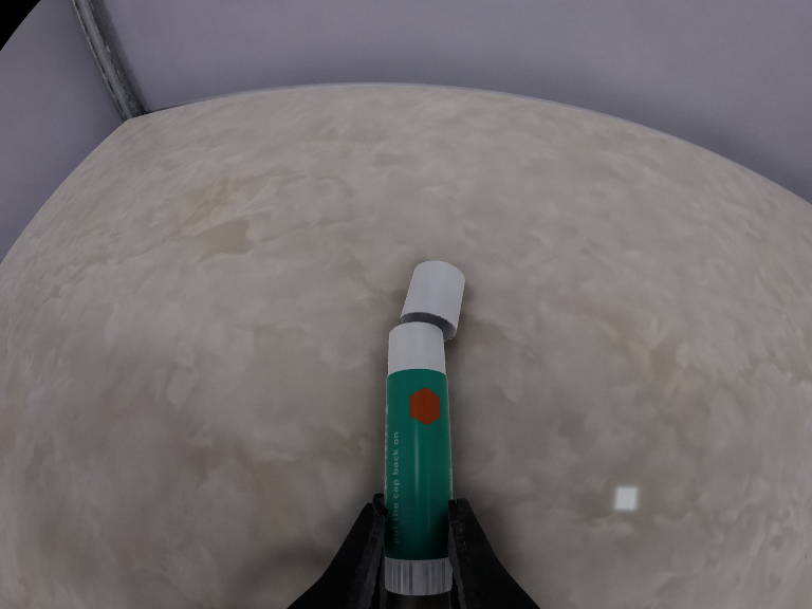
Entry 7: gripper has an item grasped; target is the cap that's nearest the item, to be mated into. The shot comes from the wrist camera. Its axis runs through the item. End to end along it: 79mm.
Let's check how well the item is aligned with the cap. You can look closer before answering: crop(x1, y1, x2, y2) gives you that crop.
crop(260, 230, 530, 500)
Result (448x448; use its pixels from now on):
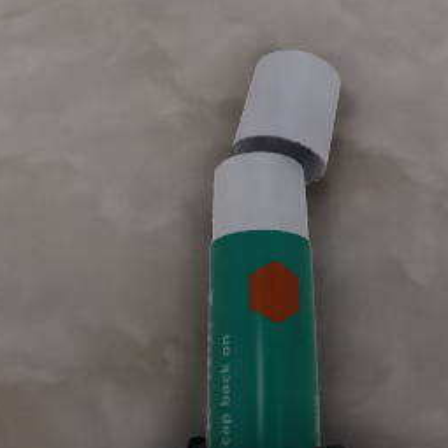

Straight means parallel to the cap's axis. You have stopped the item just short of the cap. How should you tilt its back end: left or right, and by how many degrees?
Left, 14°

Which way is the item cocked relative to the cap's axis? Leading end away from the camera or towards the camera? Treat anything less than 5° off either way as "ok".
ok

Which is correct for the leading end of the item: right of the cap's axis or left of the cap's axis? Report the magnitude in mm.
3.2 mm left

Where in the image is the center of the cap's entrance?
(278, 161)

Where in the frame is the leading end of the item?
(259, 173)

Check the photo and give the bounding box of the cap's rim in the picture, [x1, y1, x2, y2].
[234, 136, 323, 183]

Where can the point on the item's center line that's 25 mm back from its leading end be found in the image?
(261, 294)

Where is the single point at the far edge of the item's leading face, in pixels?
(255, 192)

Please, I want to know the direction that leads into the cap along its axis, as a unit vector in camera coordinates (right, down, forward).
[0.23, -0.82, 0.52]

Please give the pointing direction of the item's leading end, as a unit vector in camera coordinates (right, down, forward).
[0.00, -0.84, 0.54]

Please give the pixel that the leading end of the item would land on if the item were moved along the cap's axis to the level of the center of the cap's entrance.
(262, 159)
